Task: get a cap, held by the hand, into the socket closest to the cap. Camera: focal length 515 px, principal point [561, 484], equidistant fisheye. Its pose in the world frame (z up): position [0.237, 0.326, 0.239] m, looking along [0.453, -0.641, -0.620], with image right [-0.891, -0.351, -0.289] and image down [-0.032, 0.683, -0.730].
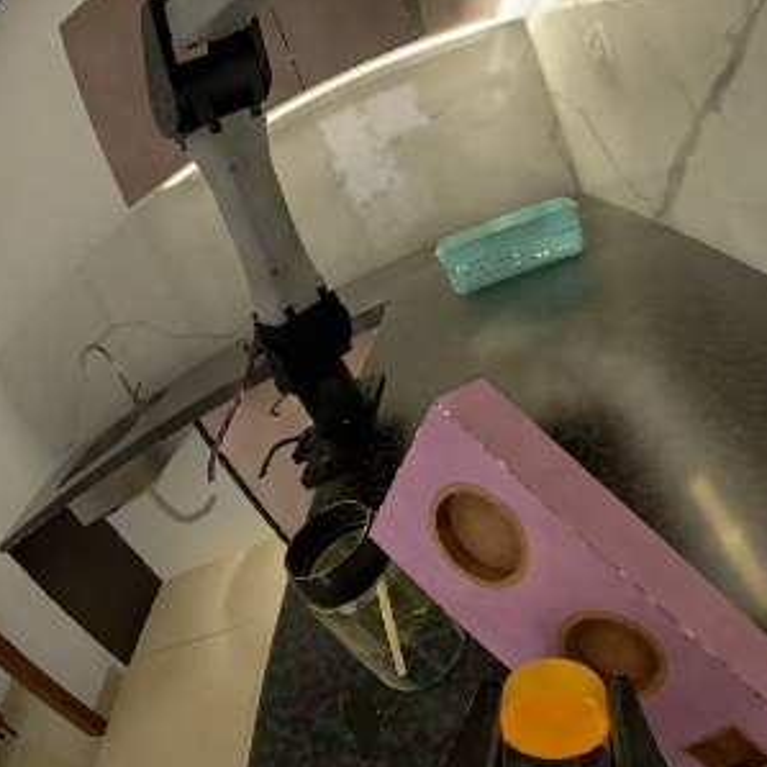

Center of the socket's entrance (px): [610, 658]
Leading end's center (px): [554, 693]
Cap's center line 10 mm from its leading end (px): [553, 719]
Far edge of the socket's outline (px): [593, 684]
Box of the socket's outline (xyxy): [564, 617, 659, 693]
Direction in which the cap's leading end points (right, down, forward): [0.00, -0.39, 0.92]
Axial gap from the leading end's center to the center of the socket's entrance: 20.1 mm
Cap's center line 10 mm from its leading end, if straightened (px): [537, 718]
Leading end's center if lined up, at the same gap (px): [583, 704]
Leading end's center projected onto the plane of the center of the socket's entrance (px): [582, 648]

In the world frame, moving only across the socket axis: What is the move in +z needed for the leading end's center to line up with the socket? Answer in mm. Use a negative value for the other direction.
-1.8

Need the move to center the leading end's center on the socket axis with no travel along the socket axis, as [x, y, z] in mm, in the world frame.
[-8.8, 0.6, -1.8]

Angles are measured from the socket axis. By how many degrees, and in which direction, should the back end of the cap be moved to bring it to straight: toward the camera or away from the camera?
11.8°, away from the camera

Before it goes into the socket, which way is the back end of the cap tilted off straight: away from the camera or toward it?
The back end is tilted 11.8° toward the camera.

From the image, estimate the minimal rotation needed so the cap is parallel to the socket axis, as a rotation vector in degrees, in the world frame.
[1, 8, -24]

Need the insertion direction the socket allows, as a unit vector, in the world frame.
[0.00, -0.94, -0.33]

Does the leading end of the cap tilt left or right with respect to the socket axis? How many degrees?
Left, 22.7°

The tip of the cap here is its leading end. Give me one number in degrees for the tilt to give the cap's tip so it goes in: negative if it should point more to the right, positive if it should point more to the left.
-22.7°
